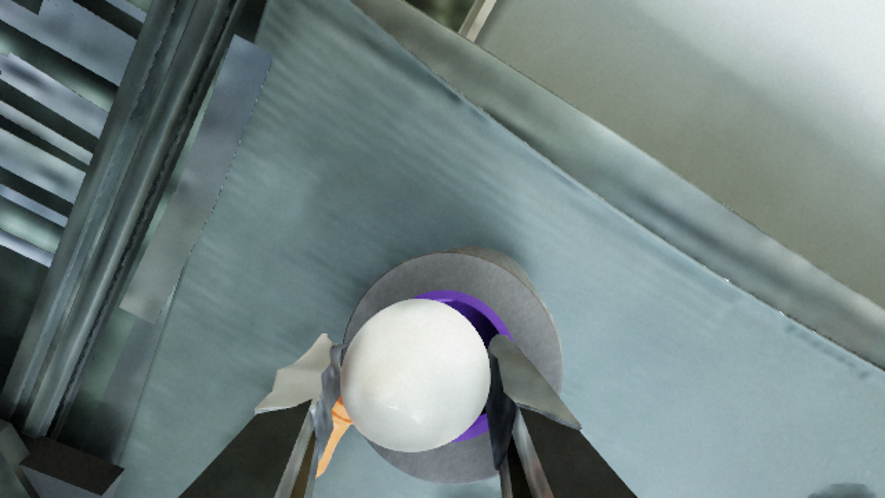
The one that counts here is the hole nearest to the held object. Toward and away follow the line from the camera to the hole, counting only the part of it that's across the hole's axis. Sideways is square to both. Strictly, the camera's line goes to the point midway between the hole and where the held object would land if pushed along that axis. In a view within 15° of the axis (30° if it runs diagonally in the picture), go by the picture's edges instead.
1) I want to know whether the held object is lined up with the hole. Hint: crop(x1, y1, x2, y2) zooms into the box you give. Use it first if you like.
crop(350, 268, 580, 498)
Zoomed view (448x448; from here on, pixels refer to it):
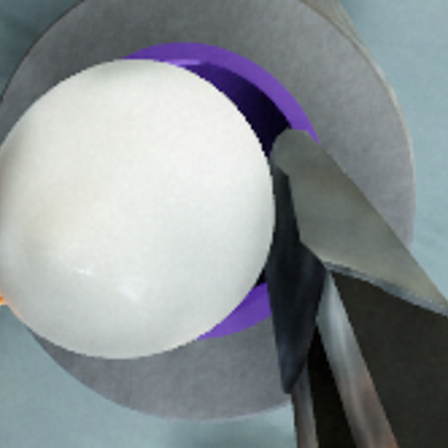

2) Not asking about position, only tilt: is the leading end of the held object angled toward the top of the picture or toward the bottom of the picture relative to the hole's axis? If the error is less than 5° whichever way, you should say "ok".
ok

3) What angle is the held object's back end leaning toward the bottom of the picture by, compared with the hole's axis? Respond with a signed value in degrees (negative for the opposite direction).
+3
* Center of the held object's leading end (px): (140, 197)
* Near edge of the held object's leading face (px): (265, 145)
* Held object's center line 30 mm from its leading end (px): (62, 243)
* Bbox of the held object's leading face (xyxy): [13, 59, 276, 339]
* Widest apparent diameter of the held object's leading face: 282 px
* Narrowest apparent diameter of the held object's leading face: 259 px
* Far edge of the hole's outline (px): (73, 233)
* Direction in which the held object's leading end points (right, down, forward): [0.24, 0.08, 0.97]
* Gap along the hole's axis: 16 mm
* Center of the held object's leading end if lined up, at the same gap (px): (156, 199)
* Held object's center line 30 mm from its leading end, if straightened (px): (61, 229)
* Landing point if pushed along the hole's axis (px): (170, 185)
